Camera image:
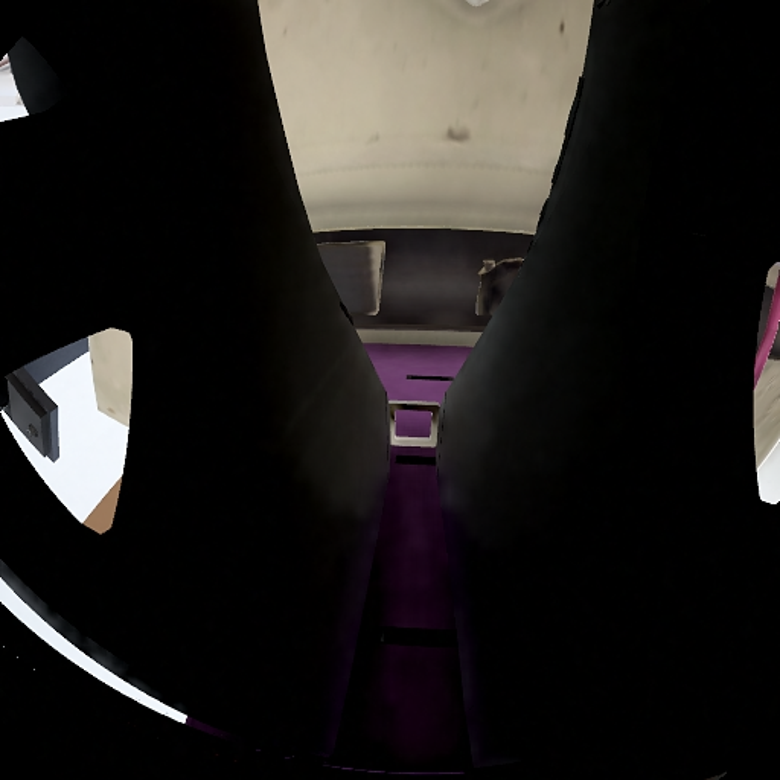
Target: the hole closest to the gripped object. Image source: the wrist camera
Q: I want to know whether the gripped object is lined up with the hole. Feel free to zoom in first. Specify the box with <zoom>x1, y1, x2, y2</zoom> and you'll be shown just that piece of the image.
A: <zoom>340, 350, 500, 510</zoom>
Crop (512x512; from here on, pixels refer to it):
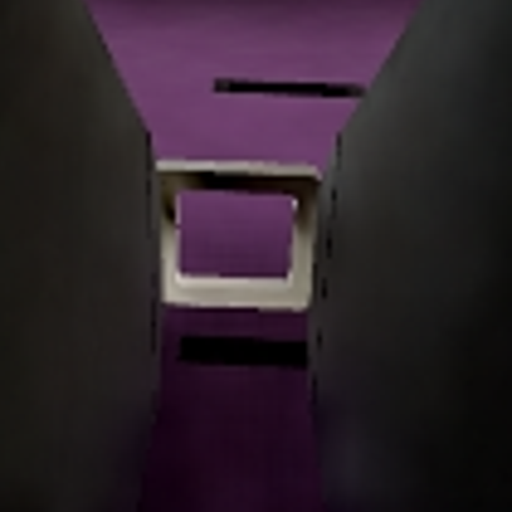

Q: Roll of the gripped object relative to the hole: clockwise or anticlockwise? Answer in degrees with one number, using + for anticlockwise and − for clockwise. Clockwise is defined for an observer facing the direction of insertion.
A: 1

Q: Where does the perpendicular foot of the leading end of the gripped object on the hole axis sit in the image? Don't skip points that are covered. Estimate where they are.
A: [290, 325]

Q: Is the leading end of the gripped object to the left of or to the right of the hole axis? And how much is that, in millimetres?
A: left, 5.1 mm

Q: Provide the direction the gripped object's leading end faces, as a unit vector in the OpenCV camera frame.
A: [0.00, 0.89, 0.46]

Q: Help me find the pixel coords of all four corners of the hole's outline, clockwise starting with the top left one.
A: [202, 338], [374, 345], [376, 368], [199, 360]

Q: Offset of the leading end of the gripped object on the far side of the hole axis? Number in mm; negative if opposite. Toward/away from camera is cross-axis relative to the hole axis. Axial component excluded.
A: 2.9

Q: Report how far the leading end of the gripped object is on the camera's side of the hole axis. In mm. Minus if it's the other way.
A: -2.9

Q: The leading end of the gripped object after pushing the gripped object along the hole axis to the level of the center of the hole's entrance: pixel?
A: [231, 329]

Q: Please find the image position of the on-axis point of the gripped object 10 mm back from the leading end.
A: [236, 202]

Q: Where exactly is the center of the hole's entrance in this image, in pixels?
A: [288, 353]
